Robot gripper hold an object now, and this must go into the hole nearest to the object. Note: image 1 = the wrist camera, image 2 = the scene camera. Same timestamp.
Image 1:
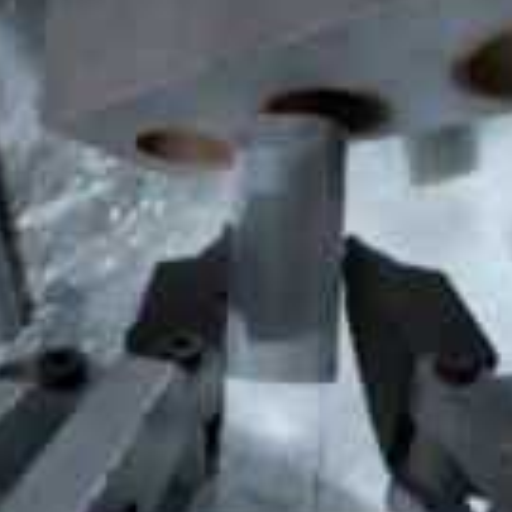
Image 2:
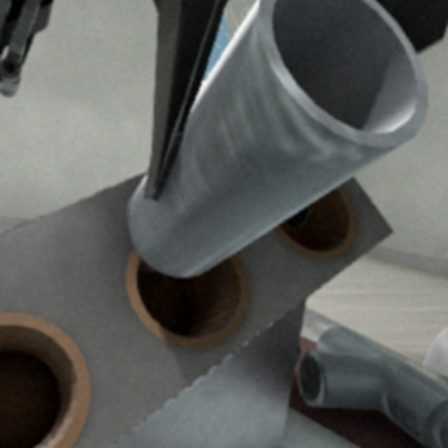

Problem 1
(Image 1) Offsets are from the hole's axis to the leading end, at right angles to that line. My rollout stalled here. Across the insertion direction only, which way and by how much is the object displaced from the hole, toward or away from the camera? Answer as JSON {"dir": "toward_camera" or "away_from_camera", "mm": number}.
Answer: {"dir": "toward_camera", "mm": 10}
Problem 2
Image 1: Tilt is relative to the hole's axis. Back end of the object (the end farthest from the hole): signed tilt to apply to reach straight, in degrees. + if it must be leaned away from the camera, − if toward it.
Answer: -3°
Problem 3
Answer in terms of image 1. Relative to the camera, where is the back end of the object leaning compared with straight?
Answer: Away from the camera
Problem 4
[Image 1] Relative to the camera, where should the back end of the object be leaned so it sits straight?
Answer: Toward the camera
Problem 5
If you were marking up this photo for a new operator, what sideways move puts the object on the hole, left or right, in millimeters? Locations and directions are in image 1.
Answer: Right, 7 mm
